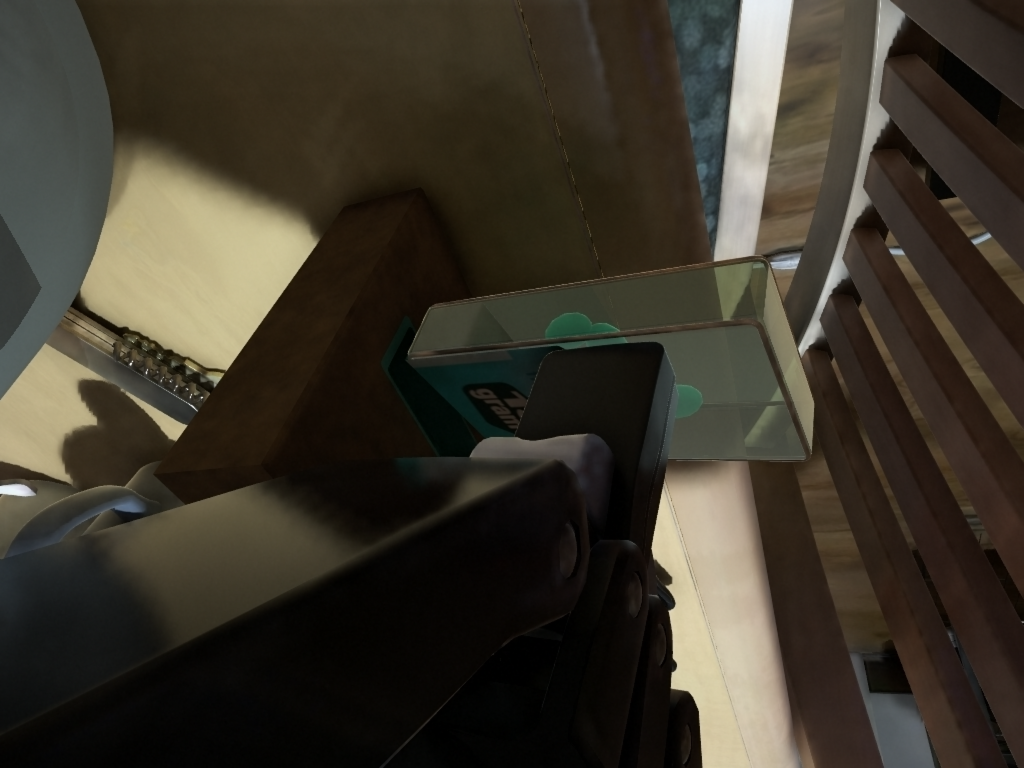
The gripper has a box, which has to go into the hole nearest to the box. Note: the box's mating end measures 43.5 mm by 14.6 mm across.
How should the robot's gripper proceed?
Swing the box's back end 3° toward the top of the picture and 12° further from the camera, pivoting on its leading end. Twist it 11° clockwise, as seen from its back end. Move the box 6.0 mm toward the bottom of the picture and 0.7 mm nearer to the camera. Then guide it straight in.

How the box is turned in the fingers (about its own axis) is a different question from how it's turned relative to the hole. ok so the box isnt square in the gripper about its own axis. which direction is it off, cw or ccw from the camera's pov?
ccw

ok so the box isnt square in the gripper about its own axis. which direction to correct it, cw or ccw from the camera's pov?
cw
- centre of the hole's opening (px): (440, 417)
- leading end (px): (469, 387)
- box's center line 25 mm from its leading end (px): (566, 379)
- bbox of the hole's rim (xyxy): [387, 322, 481, 501]
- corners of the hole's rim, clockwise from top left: (409, 322), (481, 453), (467, 501), (387, 370)
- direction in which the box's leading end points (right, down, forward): [-0.83, 0.06, 0.55]
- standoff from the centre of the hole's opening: 8.0 mm
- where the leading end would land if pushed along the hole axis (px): (438, 391)
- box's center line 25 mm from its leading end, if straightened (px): (575, 374)
